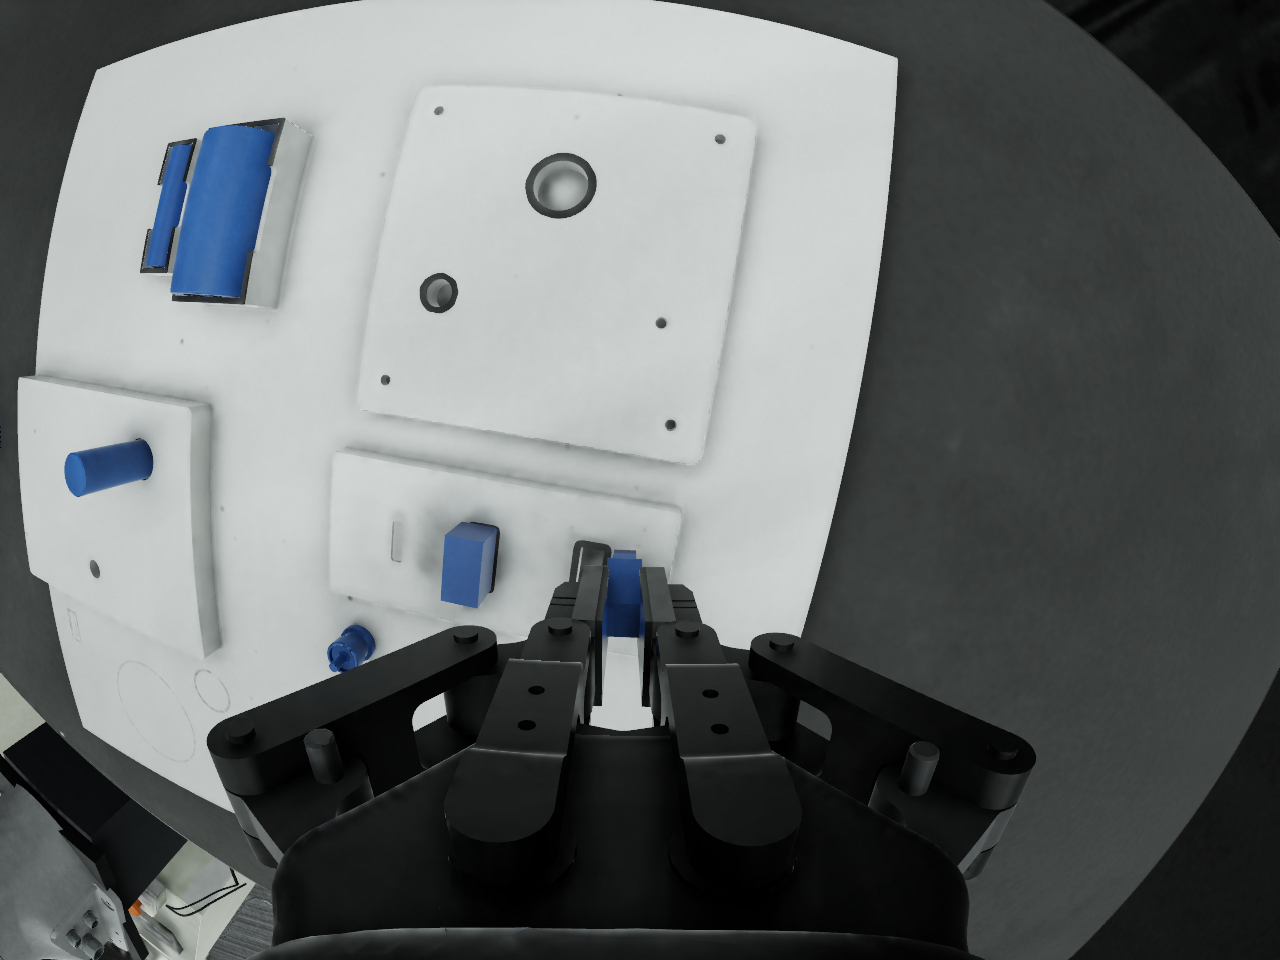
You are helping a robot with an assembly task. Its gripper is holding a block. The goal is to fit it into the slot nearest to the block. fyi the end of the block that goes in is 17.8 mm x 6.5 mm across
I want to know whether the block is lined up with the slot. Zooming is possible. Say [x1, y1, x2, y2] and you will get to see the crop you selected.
[510, 480, 690, 660]
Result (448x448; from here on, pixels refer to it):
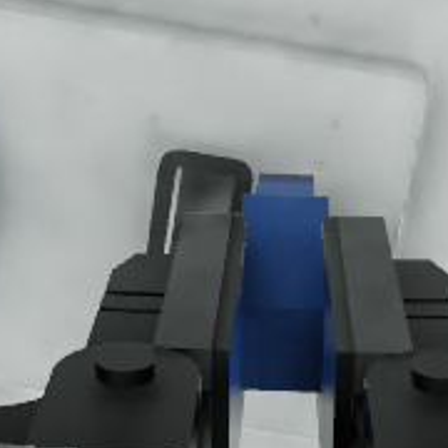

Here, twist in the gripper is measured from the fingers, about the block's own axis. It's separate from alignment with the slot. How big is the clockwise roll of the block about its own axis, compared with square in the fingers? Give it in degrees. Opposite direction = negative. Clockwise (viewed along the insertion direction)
1

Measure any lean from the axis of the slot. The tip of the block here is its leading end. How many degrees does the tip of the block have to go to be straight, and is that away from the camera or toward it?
4°, away from the camera

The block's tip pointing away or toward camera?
toward

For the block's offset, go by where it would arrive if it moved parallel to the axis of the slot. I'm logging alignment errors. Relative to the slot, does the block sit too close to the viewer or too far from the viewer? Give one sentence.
It sits too close to the viewer.

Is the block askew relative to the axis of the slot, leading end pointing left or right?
left

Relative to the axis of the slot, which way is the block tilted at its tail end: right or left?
right

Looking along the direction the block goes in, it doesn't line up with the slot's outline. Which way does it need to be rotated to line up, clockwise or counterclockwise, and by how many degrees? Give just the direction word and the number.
clockwise 7

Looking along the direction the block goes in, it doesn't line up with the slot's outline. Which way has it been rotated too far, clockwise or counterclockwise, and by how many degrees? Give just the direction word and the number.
counterclockwise 7

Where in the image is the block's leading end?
[283, 243]

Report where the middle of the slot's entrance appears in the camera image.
[194, 243]

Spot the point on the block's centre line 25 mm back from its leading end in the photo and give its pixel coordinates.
[281, 344]

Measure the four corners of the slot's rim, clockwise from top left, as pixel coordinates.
[176, 166], [236, 176], [212, 317], [155, 307]

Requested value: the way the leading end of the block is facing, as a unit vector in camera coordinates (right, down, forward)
[-0.02, -0.26, 0.97]

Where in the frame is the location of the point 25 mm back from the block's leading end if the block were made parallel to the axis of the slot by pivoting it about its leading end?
[273, 328]

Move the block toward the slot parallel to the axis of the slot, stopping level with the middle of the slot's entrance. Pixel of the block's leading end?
[286, 216]
